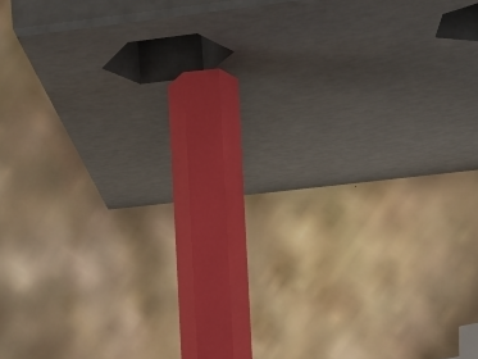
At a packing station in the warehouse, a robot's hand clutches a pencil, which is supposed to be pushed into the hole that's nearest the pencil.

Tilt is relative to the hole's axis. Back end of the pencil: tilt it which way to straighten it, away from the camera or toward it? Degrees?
Away from the camera, 3°

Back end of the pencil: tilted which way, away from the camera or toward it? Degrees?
Toward the camera, 3°

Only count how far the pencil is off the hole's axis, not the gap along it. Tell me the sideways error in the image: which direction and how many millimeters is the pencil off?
Right, 2.9 mm

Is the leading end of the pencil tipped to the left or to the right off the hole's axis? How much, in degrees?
1° right
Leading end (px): [202, 82]
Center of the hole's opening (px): [167, 60]
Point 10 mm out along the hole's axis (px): [175, 176]
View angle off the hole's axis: 71°
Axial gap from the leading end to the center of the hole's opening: 2.2 mm
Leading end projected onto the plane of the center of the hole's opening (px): [201, 57]
